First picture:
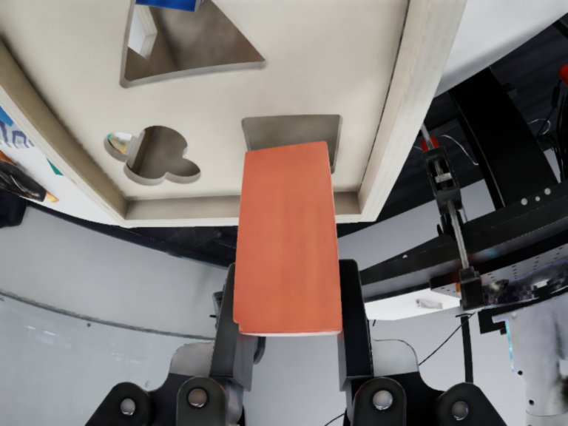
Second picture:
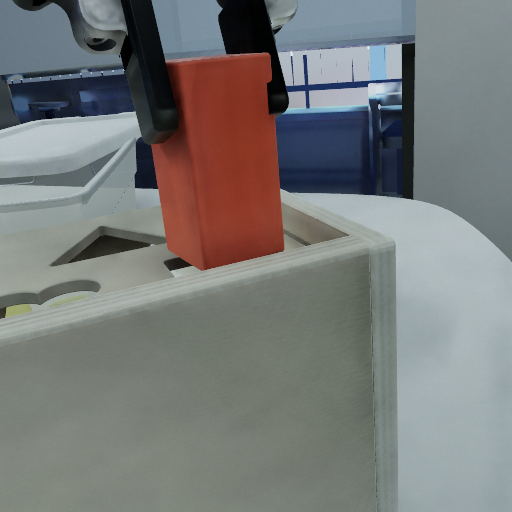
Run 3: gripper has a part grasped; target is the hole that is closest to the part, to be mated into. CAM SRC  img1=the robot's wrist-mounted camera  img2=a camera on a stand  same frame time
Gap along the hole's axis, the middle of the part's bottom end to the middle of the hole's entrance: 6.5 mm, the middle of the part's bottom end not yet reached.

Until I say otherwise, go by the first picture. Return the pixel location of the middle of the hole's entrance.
(293, 148)
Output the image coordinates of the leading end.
(292, 168)
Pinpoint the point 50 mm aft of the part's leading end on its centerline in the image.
(295, 302)
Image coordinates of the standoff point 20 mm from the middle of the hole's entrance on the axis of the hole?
(294, 193)
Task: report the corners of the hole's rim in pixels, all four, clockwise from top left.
(240, 118), (343, 114), (334, 174), (254, 176)
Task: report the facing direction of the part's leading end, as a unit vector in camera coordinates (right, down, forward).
[-0.01, -0.89, 0.45]
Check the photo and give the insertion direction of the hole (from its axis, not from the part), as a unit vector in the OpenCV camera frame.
[0.00, -0.89, 0.46]
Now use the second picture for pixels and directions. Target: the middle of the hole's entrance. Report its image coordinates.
(224, 265)
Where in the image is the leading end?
(224, 251)
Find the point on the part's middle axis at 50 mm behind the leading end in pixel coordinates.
(207, 93)
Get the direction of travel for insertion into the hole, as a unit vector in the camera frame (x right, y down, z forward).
[0.10, 0.93, 0.35]
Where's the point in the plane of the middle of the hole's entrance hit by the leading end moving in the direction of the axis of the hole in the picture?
(227, 269)
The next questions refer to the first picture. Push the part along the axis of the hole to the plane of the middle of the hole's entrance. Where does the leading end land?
(292, 155)
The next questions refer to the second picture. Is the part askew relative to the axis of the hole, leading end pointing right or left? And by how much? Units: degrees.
Left, 1°
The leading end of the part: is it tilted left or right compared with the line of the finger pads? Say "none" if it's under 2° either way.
none
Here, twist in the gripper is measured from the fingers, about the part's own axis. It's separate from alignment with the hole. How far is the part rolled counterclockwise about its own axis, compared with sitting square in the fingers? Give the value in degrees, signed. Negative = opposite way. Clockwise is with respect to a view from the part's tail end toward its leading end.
7
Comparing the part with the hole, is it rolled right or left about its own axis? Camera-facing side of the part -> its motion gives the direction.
Right
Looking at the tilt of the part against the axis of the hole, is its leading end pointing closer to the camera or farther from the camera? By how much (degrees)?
0°
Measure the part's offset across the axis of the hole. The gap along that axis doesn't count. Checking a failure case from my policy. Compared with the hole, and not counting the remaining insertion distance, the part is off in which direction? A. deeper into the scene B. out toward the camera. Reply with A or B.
B
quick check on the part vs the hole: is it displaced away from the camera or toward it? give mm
toward the camera, 4 mm
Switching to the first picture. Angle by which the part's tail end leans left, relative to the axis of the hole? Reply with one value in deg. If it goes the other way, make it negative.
0
